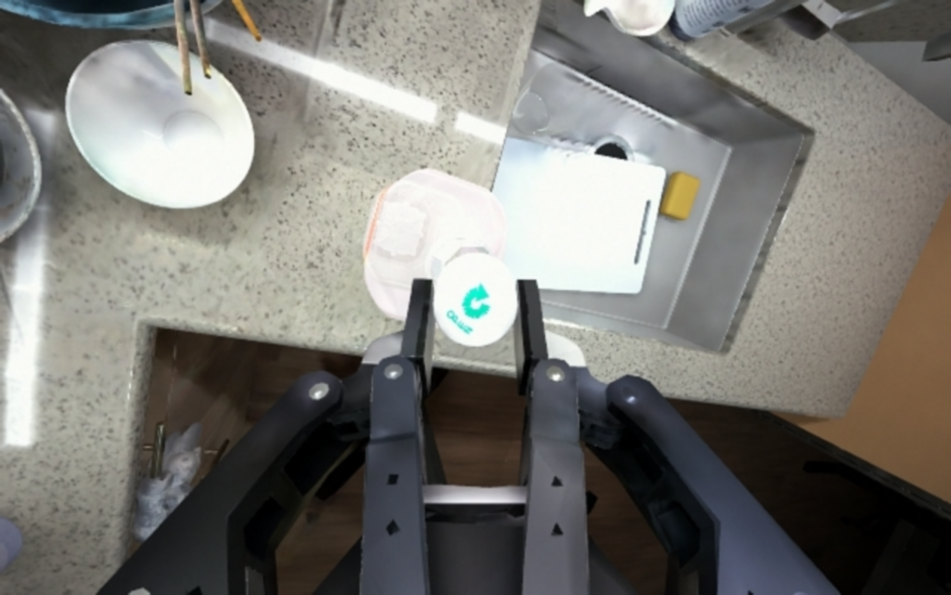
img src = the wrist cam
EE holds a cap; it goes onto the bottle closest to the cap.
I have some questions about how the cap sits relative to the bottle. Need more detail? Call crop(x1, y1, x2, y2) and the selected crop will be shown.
crop(390, 220, 540, 370)
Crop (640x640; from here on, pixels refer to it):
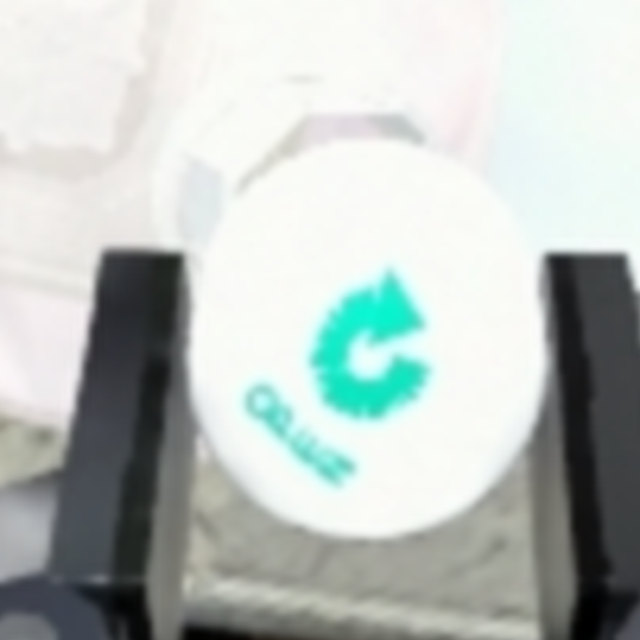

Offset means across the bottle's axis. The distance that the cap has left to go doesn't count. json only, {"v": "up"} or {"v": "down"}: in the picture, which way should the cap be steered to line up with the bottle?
{"v": "up"}

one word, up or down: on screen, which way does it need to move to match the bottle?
up

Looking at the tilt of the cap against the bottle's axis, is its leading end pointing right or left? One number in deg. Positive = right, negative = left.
16.6

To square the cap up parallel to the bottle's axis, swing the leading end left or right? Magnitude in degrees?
Left, 16.6°
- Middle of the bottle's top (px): (350, 227)
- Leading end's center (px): (368, 310)
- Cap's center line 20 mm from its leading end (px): (371, 363)
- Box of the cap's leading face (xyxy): [199, 140, 536, 472]
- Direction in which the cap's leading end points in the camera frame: [-0.01, -0.24, 0.97]
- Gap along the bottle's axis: 7.8 mm
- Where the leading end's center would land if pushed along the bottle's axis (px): (345, 293)
